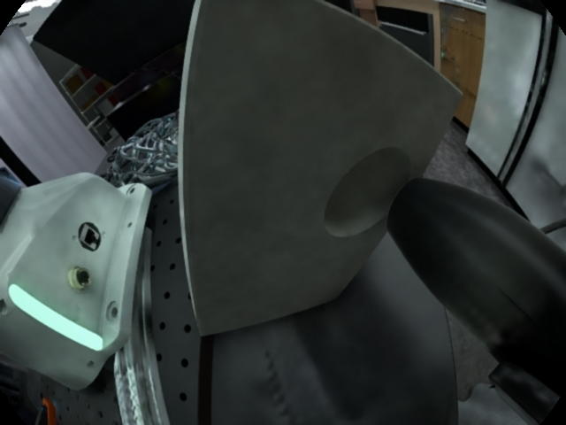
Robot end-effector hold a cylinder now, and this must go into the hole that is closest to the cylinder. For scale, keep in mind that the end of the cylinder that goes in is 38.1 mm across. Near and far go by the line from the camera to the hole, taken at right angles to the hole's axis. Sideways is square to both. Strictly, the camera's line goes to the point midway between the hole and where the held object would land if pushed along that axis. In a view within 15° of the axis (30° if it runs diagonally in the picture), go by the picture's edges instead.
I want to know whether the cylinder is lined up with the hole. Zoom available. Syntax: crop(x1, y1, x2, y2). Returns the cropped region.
crop(230, 50, 540, 360)
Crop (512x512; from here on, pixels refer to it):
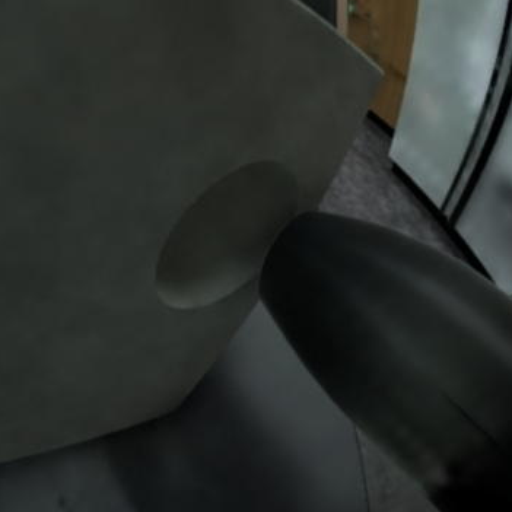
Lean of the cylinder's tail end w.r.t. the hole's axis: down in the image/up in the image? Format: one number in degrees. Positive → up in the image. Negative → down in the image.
10
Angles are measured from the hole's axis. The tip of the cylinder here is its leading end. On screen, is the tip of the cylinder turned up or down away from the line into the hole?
down
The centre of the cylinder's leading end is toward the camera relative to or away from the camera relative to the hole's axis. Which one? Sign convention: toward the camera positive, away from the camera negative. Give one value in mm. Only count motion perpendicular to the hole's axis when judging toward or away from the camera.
-16.6
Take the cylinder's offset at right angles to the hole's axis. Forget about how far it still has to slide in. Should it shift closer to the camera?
Yes
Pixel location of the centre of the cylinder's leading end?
(288, 256)
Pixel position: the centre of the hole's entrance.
(233, 242)
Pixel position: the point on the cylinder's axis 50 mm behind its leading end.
(459, 385)
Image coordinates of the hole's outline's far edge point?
(262, 267)
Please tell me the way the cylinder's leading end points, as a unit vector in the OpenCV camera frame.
[-0.45, -0.50, 0.74]
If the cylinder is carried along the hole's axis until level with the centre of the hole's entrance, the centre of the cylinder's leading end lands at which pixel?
(277, 245)
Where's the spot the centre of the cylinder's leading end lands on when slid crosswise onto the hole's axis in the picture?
(246, 255)
